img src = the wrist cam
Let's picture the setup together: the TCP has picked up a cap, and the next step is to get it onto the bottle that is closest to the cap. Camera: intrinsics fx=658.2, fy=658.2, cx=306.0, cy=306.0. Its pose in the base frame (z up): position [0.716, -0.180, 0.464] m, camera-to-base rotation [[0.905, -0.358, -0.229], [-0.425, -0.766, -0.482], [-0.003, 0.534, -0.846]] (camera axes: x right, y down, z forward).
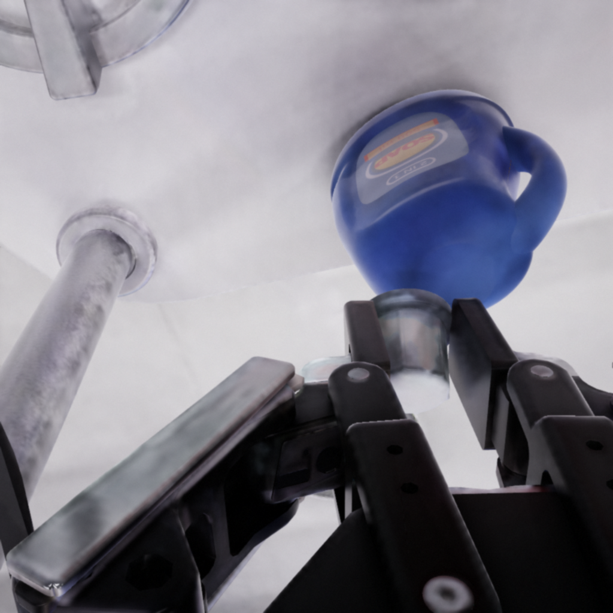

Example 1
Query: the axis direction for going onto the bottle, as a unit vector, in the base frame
[0.00, 0.00, -1.00]
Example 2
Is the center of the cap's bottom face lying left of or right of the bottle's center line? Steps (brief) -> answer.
Leading end at x=404, y=320, bottle at x=458, y=279
Gap along the axis ≈ 12.9 mm
Pushed straight on, it lands at x=399, y=295
Its miss has a component of 61.0 px left
Scale that way ≈ 3.56 px/mm
Offset = 61.0 / 3.56 = 17.1 mm
So: Left
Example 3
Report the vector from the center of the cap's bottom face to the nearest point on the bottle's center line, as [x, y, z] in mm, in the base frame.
[17.0, -2.0, 0.0]
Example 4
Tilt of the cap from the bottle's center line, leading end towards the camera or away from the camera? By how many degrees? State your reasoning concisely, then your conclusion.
Leading end at x=404, y=320
20 mm back along its center line: x=409, y=380
If it were straight, that would be at x=414, y=365
The difference has a component of 15.0 px away from the camera
At about 3.18 px/mm, that's 15.0 / 3.18 = 4.7 mm
Its rear end leans asin(4.7 / 20) = 14° that way, so its leading end points towards the camera
So: 14 degrees towards
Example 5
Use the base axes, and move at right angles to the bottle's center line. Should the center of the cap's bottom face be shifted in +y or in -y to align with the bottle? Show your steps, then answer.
Move right ≈ 17.1 mm, along [1.00, -0.10, 0.00]
Move away from the camera ≈ 0.4 mm, along [-0.10, -1.00, 0.00]
y: 17.1 × -0.1 + 0.4 × -1.0 = -2.1 mm
So: -y
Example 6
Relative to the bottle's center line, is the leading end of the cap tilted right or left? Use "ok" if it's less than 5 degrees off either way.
Right
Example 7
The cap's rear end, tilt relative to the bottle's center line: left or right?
Left
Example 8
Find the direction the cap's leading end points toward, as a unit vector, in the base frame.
[0.14, 0.22, -0.96]
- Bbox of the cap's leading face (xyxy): [356, 287, 453, 350]
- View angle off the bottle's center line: 32 degrees
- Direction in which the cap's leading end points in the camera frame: [0.04, -0.74, 0.67]
